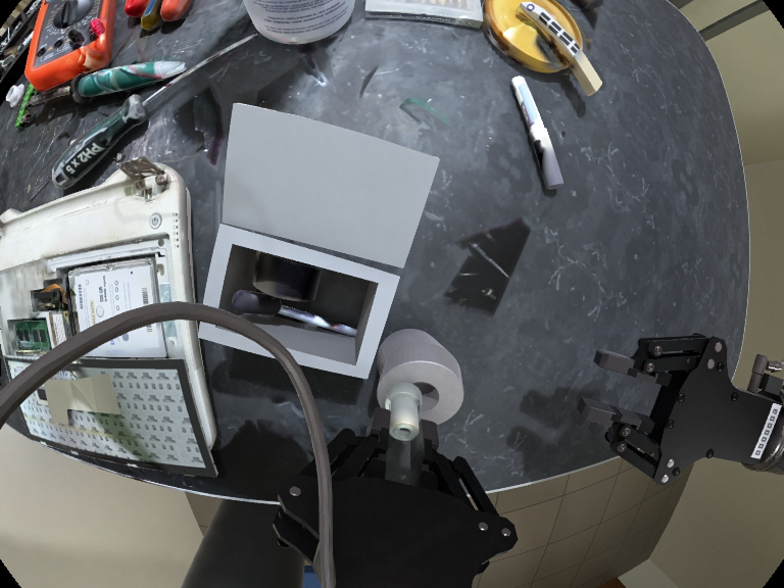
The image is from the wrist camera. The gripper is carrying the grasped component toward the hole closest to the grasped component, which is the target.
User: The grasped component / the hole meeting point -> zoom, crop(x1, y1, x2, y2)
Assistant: crop(350, 340, 460, 450)
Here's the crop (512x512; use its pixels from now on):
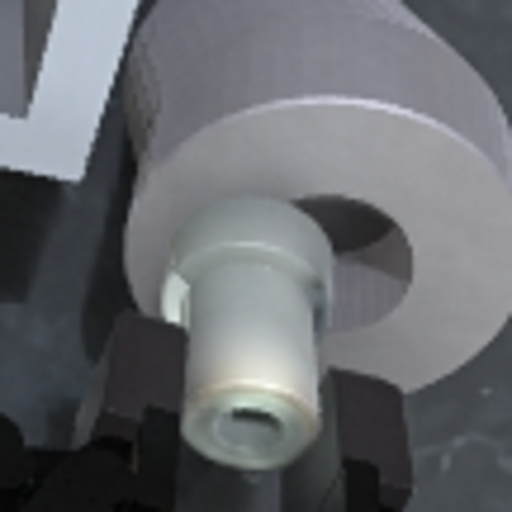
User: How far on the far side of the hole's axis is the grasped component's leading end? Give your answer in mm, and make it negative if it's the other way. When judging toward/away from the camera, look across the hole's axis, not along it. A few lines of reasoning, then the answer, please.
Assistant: Leading end at x=251, y=260, hole at x=325, y=267
Gap along the axis ≈ 0.3 mm
Pushed straight in, it lands at x=251, y=258
Its miss has a component of 5.3 px to the near side
Scale that way ≈ 6.26 px/mm
Offset = 5.3 / 6.26 = 0.8 mm
Answer: -0.8
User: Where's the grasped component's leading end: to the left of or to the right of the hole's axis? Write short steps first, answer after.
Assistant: Leading end at x=251, y=260, hole at x=325, y=267
Gap along the axis ≈ 0.3 mm
Pushed straight in, it lands at x=251, y=258
Its miss has a component of 74.7 px left
Scale that way ≈ 8.26 px/mm
Offset = 74.7 / 8.26 = 9.0 mm
Answer: left
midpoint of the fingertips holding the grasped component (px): x=237, y=382
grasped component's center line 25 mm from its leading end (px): x=235, y=406
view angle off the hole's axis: 40°
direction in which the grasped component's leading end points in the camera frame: [0.10, -0.38, 0.92]
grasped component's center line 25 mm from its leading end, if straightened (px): x=238, y=404
